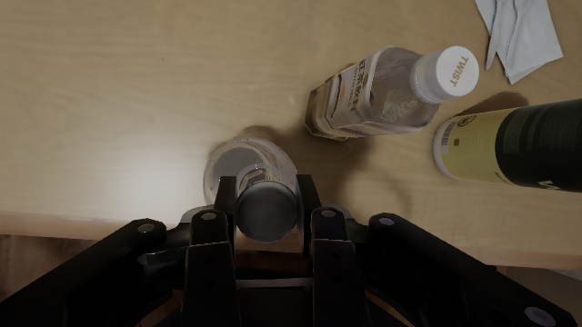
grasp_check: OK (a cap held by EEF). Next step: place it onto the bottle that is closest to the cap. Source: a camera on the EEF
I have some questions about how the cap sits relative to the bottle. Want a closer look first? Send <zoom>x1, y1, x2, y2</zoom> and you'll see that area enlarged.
<zoom>200, 140, 300, 240</zoom>
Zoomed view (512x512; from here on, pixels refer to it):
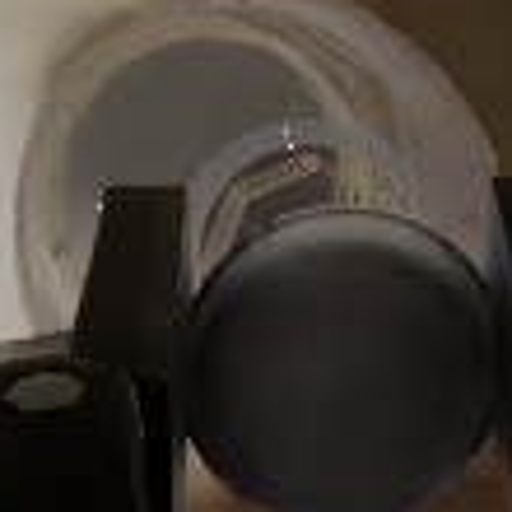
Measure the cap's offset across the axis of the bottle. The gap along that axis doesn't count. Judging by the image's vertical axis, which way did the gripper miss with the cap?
Down
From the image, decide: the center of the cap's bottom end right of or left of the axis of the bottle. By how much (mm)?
Left, 2.4 mm
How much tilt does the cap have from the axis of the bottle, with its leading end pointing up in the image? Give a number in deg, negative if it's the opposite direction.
-1
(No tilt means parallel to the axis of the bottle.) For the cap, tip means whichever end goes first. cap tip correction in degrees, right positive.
-8
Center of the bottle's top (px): (318, 268)
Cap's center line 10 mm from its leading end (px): (347, 376)
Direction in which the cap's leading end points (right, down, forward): [-0.10, 0.00, 0.99]
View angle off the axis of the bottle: 11°
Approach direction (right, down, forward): [-0.23, -0.03, 0.97]
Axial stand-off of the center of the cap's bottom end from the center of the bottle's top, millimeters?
Unclear when looking along the axis: roughly 17 to 37 mm. A look from the side would settle it.
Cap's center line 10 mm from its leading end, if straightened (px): (362, 379)
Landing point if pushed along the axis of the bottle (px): (295, 312)
